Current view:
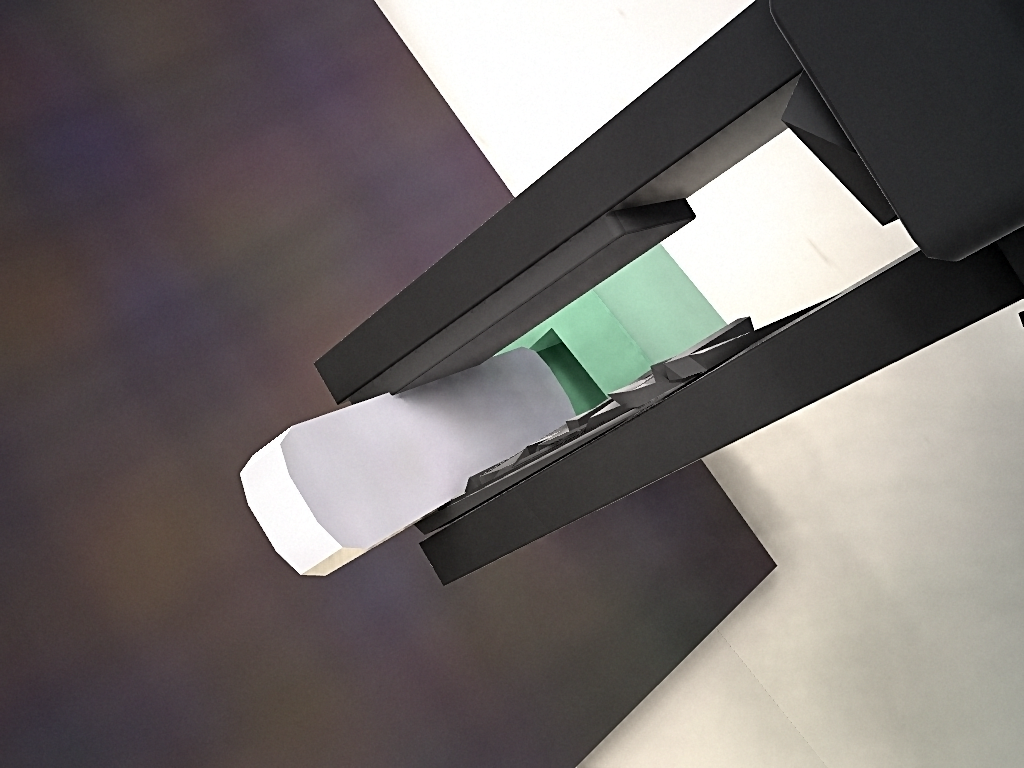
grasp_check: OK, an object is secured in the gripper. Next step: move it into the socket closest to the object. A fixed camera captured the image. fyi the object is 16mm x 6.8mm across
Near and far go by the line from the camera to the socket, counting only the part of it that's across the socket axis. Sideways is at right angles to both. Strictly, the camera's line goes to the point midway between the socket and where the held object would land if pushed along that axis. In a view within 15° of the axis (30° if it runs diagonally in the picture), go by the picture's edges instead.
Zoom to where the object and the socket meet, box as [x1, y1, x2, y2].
[350, 160, 730, 540]
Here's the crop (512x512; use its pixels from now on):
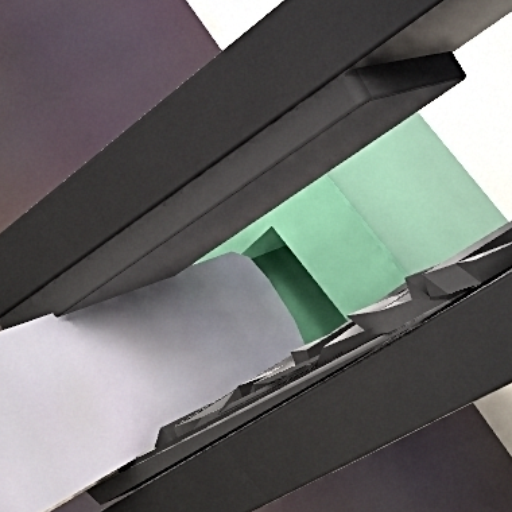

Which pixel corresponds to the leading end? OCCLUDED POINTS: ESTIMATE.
(260, 313)

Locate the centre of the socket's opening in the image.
(291, 302)

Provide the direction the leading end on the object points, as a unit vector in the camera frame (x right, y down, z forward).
[0.40, -0.17, 0.90]

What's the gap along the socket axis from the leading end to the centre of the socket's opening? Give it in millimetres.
8.4 mm

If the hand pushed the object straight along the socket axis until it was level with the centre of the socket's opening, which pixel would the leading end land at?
(287, 300)

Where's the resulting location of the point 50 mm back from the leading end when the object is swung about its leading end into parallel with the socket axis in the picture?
(46, 414)

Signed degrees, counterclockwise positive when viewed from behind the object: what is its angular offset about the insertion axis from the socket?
-7

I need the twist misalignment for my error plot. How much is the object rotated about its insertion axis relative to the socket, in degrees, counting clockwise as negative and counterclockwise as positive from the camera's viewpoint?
-7°

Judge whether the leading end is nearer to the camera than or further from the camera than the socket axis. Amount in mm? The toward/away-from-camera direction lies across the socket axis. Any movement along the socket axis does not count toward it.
Further, 0.4 mm

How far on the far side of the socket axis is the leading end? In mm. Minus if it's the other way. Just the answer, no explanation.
0.4

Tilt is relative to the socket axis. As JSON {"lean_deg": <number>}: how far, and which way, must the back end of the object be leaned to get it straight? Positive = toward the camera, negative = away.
{"lean_deg": -3}

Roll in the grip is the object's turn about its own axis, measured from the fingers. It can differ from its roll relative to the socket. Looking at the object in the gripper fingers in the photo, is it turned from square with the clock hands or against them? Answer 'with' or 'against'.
against
